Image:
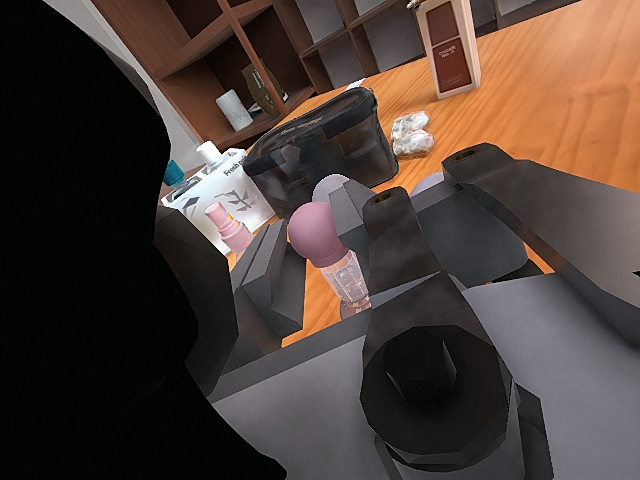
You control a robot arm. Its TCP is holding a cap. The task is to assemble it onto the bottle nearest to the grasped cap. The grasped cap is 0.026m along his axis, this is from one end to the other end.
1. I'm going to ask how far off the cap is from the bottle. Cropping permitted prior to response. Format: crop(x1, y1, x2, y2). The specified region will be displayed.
crop(270, 190, 390, 310)
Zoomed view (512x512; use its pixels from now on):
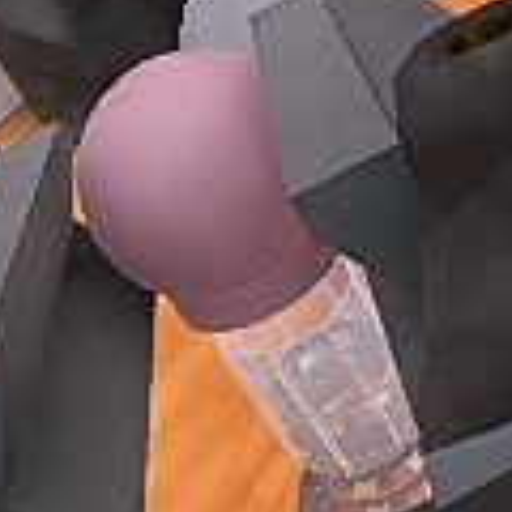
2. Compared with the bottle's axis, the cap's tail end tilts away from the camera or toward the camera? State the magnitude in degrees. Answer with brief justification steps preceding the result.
If it were straight, the cap would be seen about 54° from end-on
It's seen about 62° from end-on
Its tail end leans 62 - 54 = 8° away from the camera, so its lower end points toward the camera
Answer: away, 8°
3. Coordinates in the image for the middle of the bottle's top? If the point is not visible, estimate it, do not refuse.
(283, 294)
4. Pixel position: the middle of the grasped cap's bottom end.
(260, 272)
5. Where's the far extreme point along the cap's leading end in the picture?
(238, 238)
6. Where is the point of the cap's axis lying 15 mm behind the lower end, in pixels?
(192, 159)
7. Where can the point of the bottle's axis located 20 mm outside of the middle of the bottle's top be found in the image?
(195, 158)
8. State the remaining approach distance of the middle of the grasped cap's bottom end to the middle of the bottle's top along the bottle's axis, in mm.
4.0 mm
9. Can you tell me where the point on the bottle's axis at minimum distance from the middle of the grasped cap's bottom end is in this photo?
(266, 268)
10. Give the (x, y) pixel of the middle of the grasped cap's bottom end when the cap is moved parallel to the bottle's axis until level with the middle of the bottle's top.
(276, 297)
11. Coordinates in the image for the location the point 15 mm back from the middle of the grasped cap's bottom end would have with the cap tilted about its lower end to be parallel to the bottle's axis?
(193, 169)
